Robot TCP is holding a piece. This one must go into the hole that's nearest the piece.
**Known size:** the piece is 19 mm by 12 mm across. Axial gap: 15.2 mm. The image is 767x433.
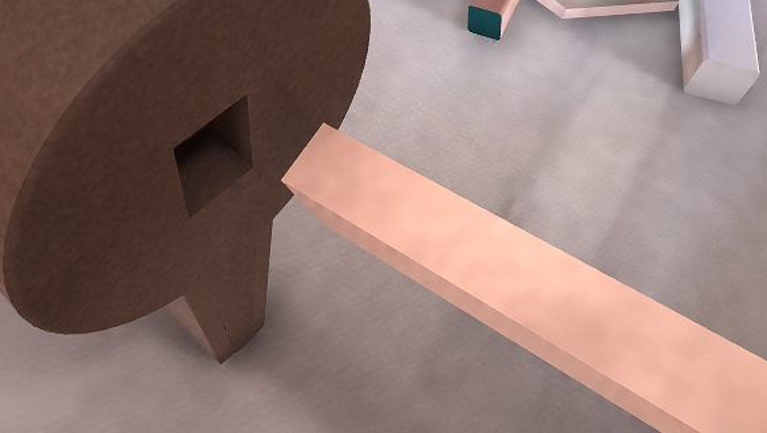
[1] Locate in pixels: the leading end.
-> [323, 176]

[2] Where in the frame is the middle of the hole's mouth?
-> [216, 159]

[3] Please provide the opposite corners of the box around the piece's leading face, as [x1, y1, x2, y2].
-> [280, 122, 361, 224]

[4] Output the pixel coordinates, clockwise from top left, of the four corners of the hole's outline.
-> [173, 148], [246, 93], [252, 167], [188, 218]

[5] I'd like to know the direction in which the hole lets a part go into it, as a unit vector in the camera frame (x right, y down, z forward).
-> [-0.74, -0.61, 0.27]

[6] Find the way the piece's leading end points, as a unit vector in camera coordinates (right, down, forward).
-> [-0.77, -0.44, 0.46]

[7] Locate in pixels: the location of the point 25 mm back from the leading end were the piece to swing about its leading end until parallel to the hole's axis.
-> [431, 267]

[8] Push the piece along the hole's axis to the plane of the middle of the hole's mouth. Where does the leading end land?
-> [262, 124]

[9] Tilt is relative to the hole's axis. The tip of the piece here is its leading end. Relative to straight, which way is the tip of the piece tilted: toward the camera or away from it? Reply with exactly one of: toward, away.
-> away

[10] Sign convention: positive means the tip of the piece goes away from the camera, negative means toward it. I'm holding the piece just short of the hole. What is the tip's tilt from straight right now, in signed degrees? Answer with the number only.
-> 13.3

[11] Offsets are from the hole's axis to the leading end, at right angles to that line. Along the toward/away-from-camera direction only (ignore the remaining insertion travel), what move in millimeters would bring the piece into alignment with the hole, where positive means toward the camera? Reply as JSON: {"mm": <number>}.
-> {"mm": 4.7}

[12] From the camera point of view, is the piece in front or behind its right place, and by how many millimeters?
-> Behind, 4.7 mm

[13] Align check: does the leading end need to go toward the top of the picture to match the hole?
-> No

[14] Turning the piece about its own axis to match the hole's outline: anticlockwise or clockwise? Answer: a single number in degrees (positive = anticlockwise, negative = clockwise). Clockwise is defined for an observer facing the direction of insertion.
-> -18.8

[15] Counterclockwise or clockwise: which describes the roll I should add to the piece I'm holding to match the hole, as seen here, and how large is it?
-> Clockwise, 18.8°.

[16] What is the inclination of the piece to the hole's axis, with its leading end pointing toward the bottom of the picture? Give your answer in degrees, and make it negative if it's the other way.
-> 8.0

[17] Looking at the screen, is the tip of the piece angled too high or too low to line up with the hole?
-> Too low

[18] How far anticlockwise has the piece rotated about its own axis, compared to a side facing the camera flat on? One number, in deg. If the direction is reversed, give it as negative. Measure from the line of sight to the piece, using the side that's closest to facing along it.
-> -10.9
